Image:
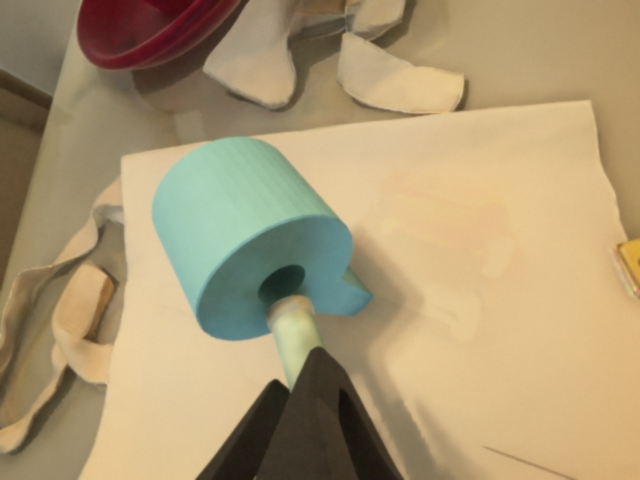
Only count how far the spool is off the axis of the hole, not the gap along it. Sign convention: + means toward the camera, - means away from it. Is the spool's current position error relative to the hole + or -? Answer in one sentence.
The error is -.
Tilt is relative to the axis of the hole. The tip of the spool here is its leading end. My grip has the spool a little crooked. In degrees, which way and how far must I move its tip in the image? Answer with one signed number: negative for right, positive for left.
12°
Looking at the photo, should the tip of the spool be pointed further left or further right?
It should be pointed further left.
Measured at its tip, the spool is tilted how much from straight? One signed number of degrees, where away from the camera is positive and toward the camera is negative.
+4°
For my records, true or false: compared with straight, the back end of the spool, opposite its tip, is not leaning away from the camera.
True
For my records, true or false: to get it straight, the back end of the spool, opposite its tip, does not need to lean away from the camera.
False
